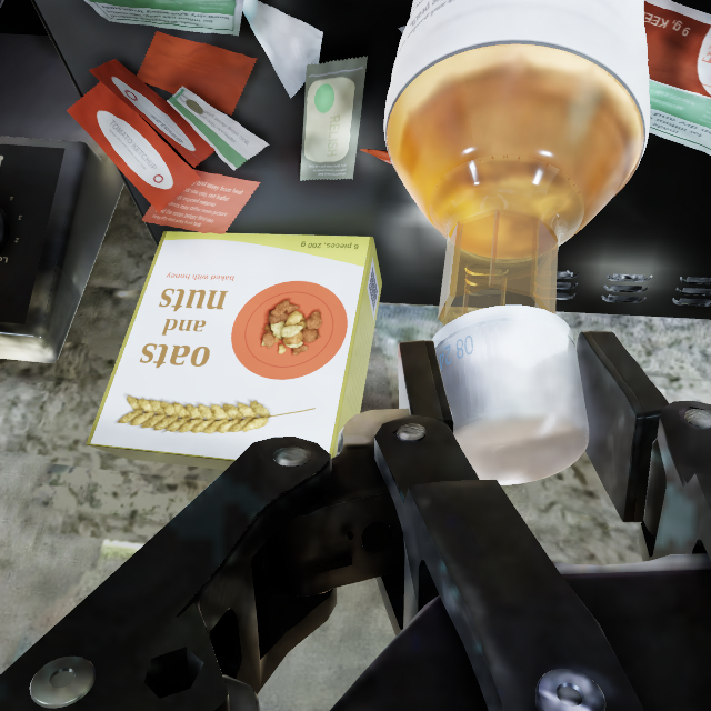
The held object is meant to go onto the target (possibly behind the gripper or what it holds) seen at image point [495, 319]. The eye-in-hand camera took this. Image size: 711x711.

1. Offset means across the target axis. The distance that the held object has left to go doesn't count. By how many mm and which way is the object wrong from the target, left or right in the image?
1.3 mm right
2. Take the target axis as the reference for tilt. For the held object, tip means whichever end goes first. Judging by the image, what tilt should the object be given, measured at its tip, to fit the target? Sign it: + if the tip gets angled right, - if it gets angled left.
9°
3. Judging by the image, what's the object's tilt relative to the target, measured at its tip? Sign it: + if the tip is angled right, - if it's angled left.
-9°
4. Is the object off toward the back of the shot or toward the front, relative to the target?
Toward the front
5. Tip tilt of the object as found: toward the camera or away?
As found, the tip is tilted 4° away from the camera.
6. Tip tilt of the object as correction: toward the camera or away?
As correction, the tip should be tilted 4° toward the camera.
